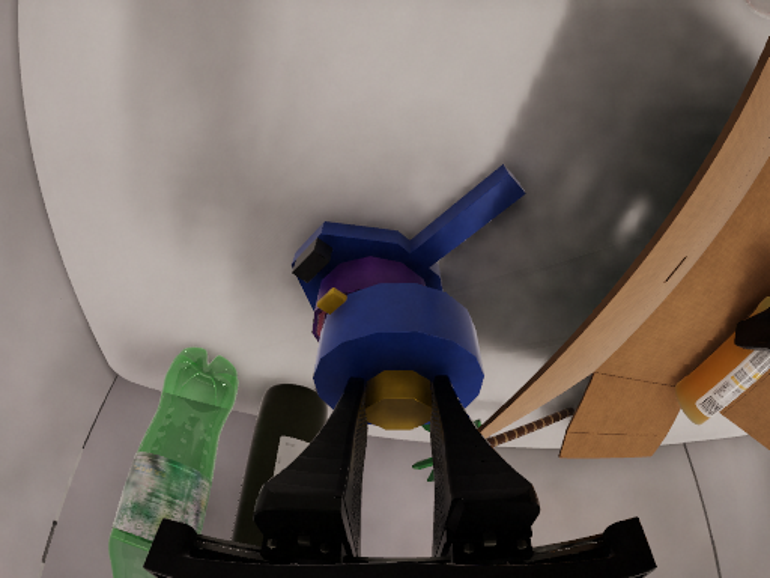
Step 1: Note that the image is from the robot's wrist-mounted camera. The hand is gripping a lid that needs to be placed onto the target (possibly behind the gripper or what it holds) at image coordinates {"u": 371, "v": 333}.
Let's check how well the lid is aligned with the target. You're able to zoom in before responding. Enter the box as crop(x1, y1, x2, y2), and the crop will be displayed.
crop(250, 160, 550, 460)
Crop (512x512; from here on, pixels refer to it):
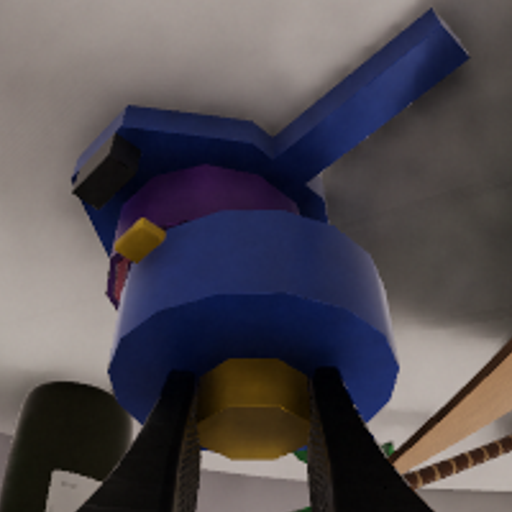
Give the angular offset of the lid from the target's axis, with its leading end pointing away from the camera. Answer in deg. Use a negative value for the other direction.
1
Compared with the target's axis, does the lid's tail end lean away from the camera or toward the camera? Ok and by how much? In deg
Toward, 1°
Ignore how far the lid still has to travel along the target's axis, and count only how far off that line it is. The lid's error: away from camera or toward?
Toward the camera.
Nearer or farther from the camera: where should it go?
farther
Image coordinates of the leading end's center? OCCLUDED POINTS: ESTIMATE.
x=253, y=308
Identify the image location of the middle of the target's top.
x=207, y=295
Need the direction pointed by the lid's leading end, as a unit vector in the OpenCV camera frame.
[0.02, -0.66, 0.75]
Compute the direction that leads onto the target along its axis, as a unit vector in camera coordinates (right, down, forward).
[0.03, -0.67, 0.74]
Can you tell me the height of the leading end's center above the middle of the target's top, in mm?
15.3 mm
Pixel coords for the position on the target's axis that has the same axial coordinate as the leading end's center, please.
x=204, y=335
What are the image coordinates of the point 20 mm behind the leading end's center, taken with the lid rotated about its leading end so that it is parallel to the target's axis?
x=253, y=369
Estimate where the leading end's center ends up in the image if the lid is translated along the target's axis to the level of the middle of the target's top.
x=253, y=267
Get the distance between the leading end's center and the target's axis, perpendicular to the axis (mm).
18.6 mm
